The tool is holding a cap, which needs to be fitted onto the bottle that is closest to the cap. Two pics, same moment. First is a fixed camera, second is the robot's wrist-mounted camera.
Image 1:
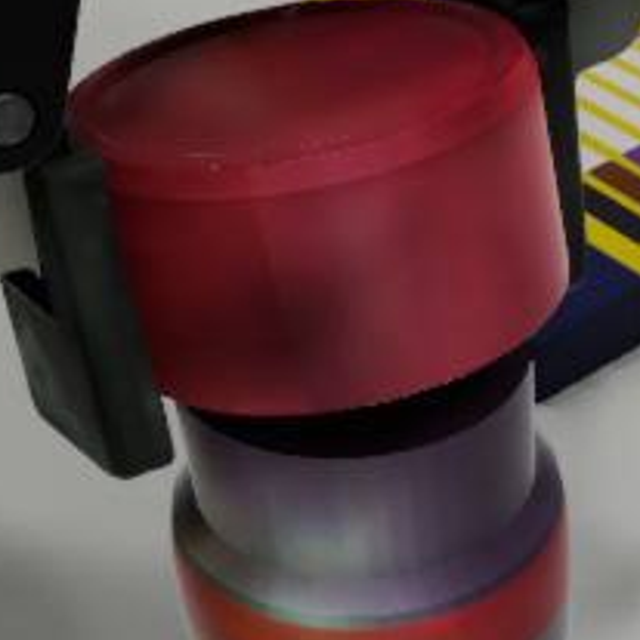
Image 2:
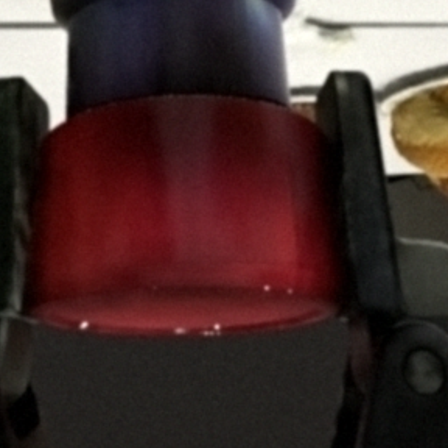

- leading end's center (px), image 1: (351, 300)
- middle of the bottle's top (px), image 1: (354, 344)
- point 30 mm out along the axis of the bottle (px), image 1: (329, 110)
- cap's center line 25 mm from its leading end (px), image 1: (299, 90)
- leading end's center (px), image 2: (183, 152)
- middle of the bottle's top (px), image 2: (179, 121)
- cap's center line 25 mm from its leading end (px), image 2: (184, 300)
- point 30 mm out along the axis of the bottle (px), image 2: (188, 297)
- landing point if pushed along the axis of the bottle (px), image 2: (182, 121)
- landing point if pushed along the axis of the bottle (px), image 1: (356, 341)
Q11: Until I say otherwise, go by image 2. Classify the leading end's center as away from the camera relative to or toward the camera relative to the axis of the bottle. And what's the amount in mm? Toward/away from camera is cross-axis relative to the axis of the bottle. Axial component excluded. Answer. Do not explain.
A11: 0 mm
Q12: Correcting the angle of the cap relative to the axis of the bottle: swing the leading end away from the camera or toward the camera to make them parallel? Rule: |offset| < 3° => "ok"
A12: toward
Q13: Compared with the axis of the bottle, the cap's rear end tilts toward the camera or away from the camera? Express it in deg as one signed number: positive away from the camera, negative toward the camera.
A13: -10
